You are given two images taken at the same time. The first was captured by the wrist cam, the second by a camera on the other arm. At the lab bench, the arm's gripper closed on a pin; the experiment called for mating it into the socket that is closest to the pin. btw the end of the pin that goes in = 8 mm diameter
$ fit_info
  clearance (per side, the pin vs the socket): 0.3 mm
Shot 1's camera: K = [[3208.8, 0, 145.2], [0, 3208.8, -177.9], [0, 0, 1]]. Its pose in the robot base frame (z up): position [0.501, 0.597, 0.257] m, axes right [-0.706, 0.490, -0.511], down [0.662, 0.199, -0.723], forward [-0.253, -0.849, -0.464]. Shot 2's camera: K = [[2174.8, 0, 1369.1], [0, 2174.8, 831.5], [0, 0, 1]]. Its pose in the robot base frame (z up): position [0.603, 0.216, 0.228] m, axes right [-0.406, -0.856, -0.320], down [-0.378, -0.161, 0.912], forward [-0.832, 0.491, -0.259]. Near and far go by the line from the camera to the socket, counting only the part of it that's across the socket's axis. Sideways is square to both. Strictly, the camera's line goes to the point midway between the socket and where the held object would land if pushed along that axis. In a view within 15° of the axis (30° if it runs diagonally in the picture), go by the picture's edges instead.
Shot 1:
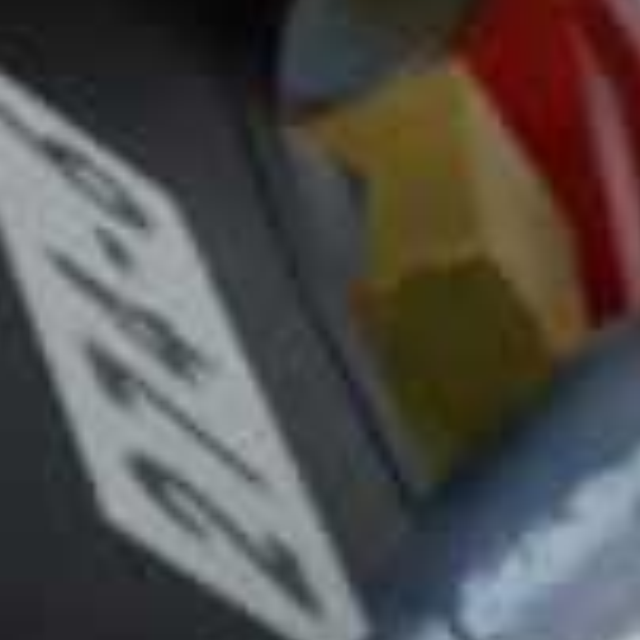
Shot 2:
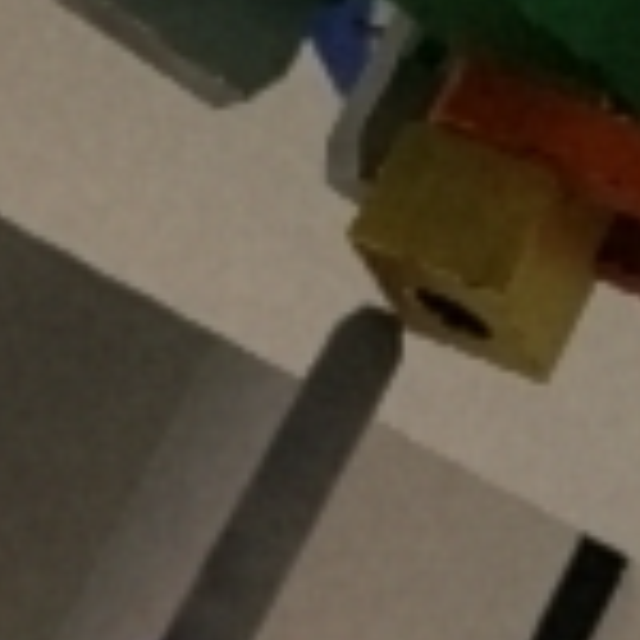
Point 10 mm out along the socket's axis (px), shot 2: (412, 388)
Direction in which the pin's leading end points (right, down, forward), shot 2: [0.18, -0.85, 0.49]

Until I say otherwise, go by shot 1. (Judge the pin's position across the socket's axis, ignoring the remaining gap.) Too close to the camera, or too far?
Too close.

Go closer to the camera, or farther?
Farther.
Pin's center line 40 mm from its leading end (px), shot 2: (233, 592)

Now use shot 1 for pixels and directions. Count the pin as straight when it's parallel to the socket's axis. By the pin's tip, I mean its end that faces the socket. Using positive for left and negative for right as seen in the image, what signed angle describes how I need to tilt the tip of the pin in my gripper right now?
12°

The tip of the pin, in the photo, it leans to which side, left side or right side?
right
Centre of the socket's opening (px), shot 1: (297, 223)
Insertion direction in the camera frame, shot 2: [0.32, -0.91, 0.26]
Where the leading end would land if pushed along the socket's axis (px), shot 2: (389, 302)
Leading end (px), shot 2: (382, 317)
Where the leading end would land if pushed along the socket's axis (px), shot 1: (360, 287)
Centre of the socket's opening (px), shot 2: (449, 313)

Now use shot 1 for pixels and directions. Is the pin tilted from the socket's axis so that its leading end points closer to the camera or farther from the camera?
Closer

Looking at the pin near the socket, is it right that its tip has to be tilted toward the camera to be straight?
No
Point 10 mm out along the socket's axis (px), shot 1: (215, 113)
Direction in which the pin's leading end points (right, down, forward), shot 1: [0.71, 0.64, 0.29]
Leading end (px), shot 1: (342, 264)

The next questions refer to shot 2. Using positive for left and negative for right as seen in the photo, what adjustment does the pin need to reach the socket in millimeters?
-6.0 mm

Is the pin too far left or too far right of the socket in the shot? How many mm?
Left, 6.0 mm
